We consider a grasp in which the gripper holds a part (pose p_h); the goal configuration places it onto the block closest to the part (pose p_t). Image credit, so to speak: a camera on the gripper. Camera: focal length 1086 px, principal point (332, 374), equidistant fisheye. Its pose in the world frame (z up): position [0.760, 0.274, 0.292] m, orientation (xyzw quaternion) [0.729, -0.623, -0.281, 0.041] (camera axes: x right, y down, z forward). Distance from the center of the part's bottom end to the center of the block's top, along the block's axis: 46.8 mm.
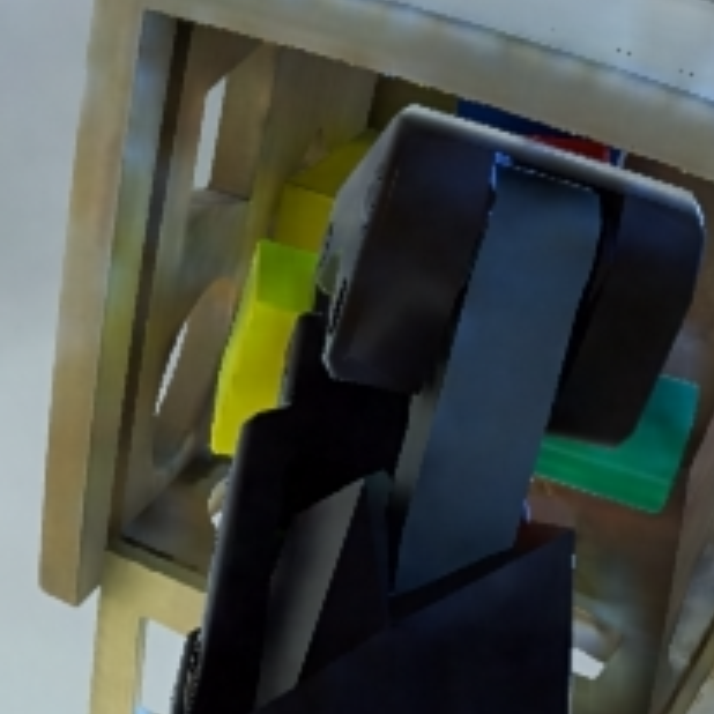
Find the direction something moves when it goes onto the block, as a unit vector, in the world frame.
[0.00, 0.00, -1.00]

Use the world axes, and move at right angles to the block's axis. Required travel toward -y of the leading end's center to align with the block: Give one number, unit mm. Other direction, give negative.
-14.7

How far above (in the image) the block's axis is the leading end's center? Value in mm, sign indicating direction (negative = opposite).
3.0

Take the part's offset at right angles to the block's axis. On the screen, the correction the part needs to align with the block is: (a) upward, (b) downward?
(b) downward

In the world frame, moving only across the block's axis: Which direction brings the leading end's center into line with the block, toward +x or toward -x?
-x

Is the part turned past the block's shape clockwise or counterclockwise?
clockwise

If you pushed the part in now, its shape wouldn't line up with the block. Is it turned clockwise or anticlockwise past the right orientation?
It's turned clockwise past it.

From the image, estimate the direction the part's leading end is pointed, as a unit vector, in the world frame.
[-0.01, 0.39, -0.92]

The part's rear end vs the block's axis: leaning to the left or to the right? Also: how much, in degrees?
Right, 23°

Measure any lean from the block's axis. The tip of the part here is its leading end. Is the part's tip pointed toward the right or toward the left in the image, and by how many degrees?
Toward the left, 23°

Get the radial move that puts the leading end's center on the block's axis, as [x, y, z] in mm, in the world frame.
[-4.0, 14.7, 0.0]

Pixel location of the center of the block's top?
(328, 255)

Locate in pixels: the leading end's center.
(312, 327)

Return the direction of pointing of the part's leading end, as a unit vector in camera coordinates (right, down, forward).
[-0.04, -0.46, 0.89]

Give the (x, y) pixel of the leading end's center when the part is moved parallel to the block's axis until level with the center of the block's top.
(389, 251)
